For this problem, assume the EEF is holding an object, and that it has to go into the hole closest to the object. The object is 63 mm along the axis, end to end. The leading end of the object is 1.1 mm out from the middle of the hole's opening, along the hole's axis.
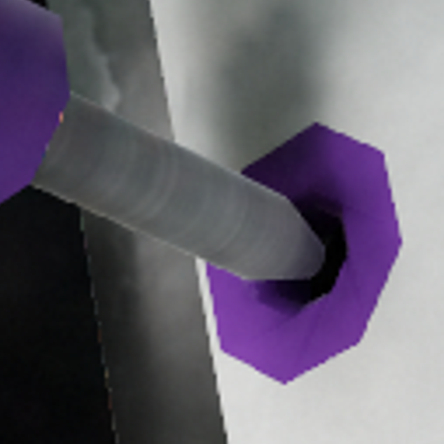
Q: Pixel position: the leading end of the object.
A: (313, 260)
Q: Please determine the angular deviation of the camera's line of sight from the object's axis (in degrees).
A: 46°
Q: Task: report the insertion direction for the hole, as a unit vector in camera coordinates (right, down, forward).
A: [0.66, 0.16, 0.73]
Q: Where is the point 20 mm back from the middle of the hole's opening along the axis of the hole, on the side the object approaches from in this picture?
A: (82, 171)
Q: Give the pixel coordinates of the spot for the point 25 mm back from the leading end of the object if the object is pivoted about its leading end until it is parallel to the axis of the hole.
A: (31, 155)
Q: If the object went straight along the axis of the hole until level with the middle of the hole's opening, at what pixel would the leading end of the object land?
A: (324, 264)
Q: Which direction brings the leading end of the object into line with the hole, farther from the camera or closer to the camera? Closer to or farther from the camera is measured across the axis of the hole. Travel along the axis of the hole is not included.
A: Farther
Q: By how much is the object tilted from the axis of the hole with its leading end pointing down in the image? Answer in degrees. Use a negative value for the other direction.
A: 3
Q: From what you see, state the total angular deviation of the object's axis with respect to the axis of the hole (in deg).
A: 4°
